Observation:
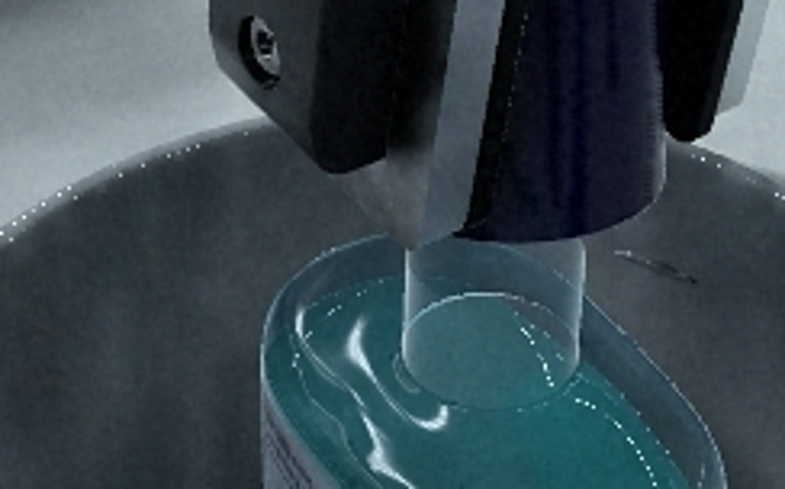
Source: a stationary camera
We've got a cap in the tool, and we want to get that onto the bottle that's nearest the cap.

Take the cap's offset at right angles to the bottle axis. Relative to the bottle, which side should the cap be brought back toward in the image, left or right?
Left
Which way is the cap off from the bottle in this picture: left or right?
right
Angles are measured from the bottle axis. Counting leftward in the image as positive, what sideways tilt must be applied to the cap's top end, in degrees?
-5°
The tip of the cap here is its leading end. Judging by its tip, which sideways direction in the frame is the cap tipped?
Right
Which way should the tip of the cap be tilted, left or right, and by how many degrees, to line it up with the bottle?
Left, 5 degrees
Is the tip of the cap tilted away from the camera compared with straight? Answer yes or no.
no
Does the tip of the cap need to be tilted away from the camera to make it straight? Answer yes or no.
yes
